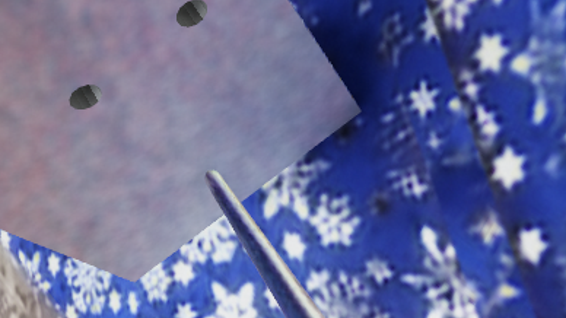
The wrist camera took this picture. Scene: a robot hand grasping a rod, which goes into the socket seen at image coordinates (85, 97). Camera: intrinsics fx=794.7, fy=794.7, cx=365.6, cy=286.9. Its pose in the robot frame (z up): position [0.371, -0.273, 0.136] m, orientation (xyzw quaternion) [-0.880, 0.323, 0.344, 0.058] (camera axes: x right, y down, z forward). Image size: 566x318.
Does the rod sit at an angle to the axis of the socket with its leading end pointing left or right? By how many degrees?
1° left

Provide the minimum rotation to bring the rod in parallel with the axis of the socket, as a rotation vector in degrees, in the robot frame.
[-4, 0, 2]

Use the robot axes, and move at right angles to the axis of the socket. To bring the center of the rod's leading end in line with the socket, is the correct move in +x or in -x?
-x

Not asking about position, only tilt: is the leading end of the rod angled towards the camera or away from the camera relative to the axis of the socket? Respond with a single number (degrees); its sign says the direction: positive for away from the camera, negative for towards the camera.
-4

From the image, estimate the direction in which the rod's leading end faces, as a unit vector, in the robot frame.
[0.04, 1.00, 0.07]

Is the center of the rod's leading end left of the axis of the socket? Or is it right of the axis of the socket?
Right

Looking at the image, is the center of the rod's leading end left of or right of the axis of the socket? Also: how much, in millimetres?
10 mm right
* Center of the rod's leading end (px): (207, 170)
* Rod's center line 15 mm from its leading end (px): (260, 250)
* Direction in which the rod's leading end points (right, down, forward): [-0.55, -0.80, 0.25]
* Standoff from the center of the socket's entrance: 22 mm
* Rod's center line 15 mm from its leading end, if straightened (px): (256, 248)
